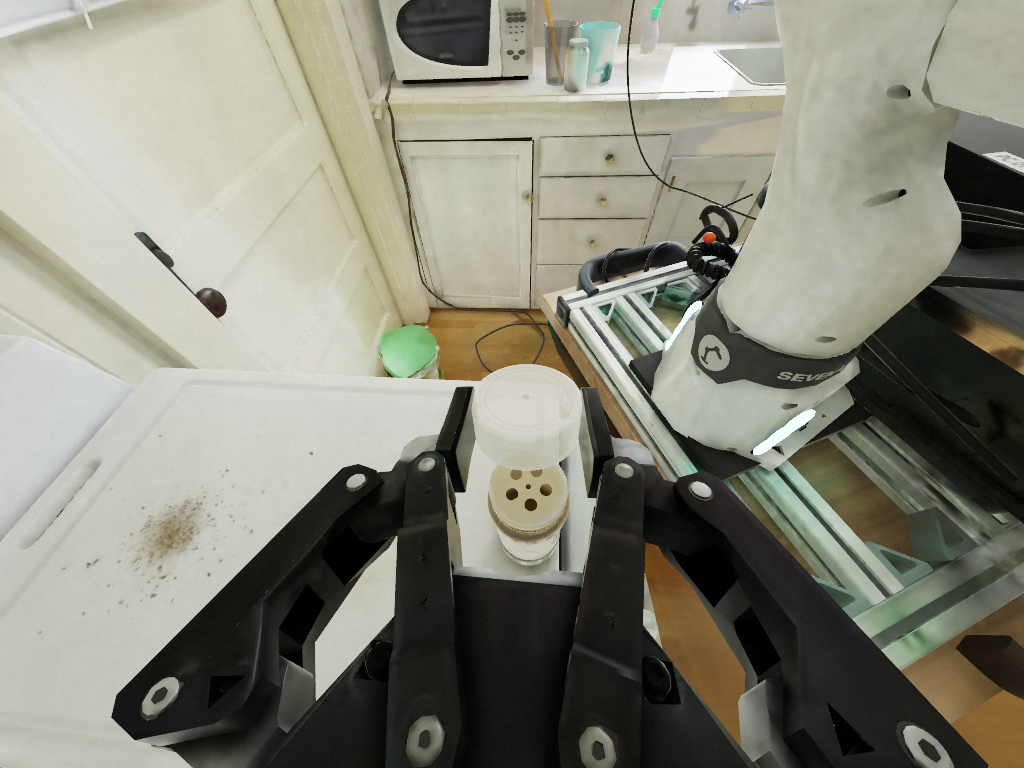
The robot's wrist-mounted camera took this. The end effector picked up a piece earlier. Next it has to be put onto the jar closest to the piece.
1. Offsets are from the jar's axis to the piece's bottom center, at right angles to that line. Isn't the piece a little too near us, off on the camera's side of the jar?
No
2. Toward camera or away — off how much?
12 mm away from the camera.
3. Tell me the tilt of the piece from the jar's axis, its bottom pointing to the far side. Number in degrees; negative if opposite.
-13.9
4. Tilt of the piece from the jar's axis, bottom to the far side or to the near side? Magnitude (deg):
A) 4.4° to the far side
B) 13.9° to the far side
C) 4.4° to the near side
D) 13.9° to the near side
D
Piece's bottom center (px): (526, 427)
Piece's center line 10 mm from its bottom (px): (526, 410)
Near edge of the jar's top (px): (528, 528)
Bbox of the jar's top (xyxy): [489, 449, 568, 527]
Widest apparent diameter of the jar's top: 80 px
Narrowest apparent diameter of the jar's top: 78 px
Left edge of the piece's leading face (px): (475, 428)
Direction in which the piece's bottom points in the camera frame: [0.04, 0.76, 0.64]
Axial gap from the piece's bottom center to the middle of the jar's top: 38 mm
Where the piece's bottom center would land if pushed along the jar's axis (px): (527, 463)
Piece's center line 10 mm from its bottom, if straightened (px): (526, 415)
